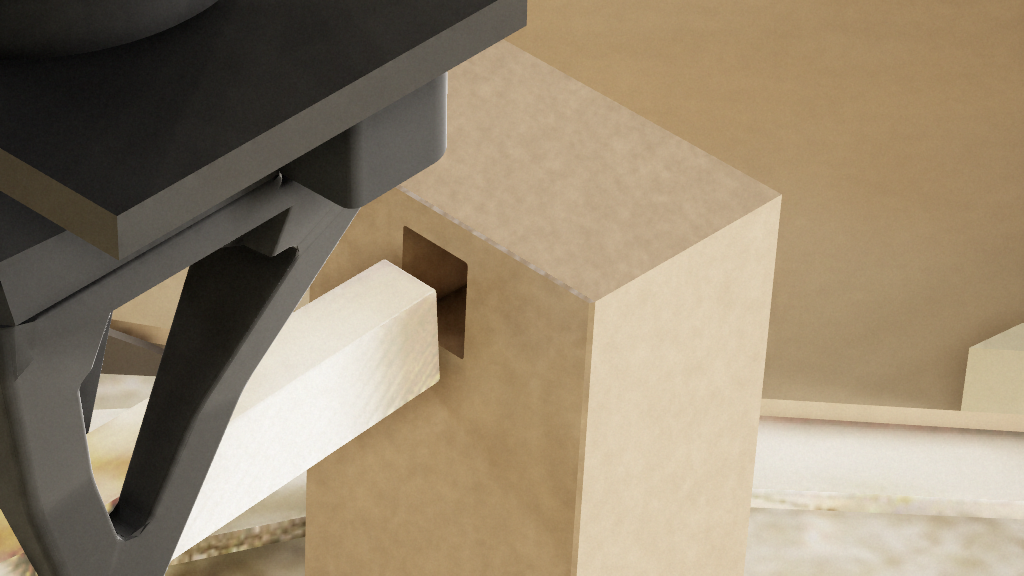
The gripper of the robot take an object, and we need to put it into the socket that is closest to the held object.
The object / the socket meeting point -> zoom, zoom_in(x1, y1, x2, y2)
zoom_in(210, 170, 560, 520)
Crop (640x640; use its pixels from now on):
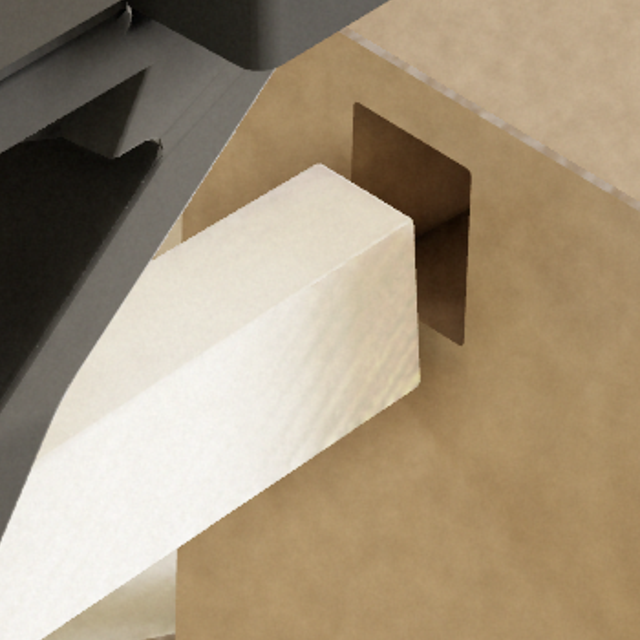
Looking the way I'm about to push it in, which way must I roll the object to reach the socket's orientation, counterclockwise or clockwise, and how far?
Clockwise, 3°.
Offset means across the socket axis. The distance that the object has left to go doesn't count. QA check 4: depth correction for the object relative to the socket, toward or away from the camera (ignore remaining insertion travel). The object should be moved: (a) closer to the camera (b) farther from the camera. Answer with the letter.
a
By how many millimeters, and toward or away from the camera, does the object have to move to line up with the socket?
5.0 mm toward the camera.
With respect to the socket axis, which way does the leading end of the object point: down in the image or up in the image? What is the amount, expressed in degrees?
up, 2°
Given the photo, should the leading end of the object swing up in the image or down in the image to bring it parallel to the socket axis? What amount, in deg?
down, 2°
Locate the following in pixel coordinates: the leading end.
(373, 271)
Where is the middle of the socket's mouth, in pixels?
(408, 224)
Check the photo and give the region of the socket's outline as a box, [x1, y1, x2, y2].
[347, 99, 471, 348]
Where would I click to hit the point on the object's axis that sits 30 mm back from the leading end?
(92, 444)
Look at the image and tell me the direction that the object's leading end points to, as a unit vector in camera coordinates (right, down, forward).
[0.69, -0.43, 0.59]
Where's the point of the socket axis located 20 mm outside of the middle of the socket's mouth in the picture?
(220, 328)
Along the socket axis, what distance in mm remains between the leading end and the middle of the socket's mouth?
1.5 mm
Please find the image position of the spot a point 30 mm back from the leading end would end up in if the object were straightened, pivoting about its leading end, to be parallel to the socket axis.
(88, 430)
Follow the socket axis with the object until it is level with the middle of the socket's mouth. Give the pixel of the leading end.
(387, 263)
